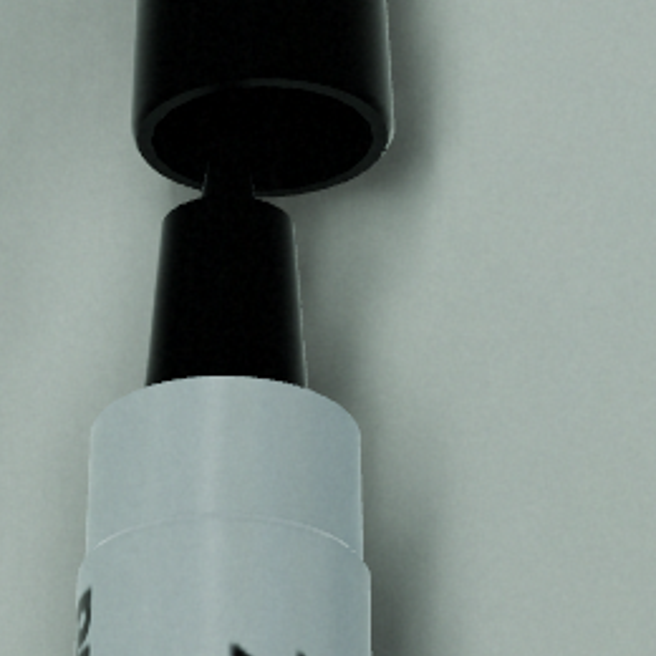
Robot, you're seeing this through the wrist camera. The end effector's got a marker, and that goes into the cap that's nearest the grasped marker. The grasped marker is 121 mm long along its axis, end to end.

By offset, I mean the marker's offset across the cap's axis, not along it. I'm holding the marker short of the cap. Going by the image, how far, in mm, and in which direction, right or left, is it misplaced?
2.0 mm, left
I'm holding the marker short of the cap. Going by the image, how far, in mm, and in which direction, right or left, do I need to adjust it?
2.0 mm, right
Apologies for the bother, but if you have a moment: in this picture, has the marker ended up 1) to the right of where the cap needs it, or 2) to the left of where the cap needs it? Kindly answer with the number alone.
2
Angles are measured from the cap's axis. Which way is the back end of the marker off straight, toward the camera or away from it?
Toward the camera, by 4°.
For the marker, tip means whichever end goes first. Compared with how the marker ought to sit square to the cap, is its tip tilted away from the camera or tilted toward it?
Away from the camera
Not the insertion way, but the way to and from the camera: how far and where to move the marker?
2.4 mm farther from the camera
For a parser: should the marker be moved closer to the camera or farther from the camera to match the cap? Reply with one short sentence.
It should be moved farther from the camera.
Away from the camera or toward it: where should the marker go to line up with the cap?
Away from it
